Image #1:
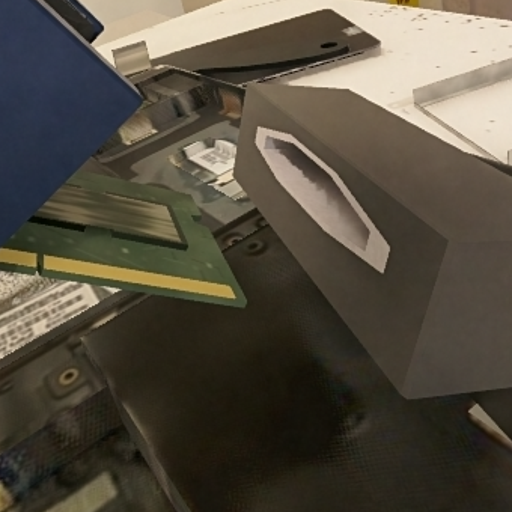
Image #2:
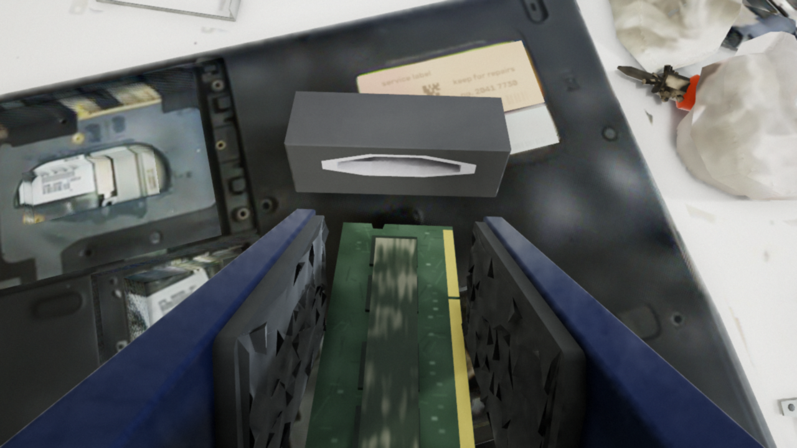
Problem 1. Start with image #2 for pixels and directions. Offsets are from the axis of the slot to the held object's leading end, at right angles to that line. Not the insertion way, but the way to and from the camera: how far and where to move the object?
10 mm closer to the camera

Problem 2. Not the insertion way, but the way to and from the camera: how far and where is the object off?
10 mm too far from the camera

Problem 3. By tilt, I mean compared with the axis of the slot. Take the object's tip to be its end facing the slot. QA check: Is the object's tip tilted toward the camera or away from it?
The tip is tilted 12° away from the camera.

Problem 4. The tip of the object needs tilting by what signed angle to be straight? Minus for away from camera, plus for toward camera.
+12°

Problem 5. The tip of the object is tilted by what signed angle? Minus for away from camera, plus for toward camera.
-12°
